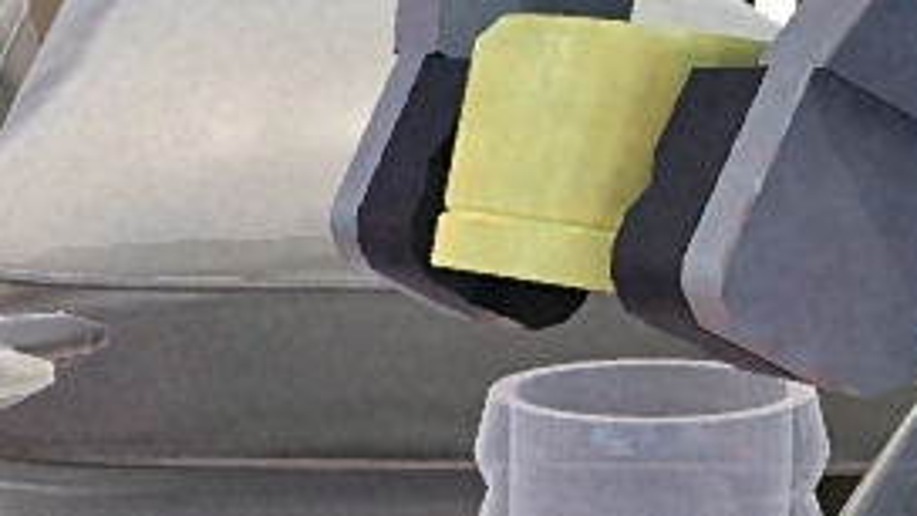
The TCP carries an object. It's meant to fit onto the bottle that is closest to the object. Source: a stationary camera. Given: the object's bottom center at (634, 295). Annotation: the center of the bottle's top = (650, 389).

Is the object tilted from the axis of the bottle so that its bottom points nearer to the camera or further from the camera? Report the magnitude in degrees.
nearer, 10°

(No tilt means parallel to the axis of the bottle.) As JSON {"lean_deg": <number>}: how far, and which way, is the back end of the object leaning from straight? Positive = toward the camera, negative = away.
{"lean_deg": -10}

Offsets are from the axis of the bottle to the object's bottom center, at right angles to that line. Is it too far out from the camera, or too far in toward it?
Too far in toward the camera, 7.6 mm.

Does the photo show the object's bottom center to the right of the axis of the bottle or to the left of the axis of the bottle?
left

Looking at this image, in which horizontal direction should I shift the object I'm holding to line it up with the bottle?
To the right.

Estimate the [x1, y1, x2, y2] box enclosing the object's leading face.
[431, 263, 842, 327]

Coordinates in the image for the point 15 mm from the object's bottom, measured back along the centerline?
(670, 99)

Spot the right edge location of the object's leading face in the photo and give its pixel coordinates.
(843, 327)

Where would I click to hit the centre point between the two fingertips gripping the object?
(568, 338)

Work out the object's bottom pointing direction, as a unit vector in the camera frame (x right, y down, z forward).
[-0.15, 0.98, 0.13]

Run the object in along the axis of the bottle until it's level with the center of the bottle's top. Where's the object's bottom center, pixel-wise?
(632, 409)

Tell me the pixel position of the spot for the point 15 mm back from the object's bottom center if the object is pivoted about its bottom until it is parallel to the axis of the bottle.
(637, 98)
